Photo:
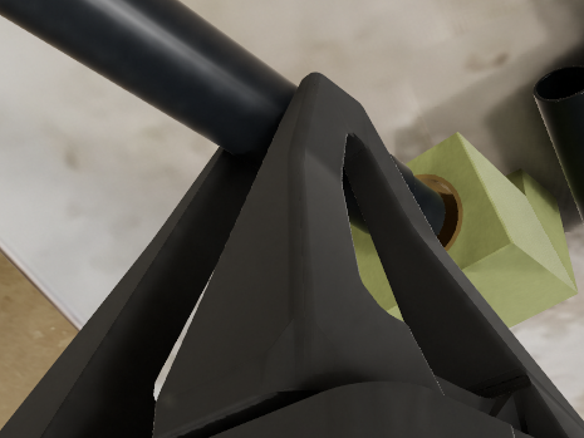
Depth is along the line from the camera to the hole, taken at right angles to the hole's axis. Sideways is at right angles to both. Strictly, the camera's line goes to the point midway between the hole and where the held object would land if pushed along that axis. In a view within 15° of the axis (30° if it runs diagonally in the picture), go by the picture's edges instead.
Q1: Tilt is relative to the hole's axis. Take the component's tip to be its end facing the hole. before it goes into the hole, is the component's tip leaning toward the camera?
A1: yes
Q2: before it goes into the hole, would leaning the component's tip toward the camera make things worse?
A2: yes
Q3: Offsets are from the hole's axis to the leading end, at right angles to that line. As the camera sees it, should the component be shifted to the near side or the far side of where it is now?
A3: the far side
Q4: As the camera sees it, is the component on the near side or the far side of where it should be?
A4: the near side
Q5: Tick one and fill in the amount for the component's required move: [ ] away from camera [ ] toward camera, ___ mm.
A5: Away from camera, 4.3 mm
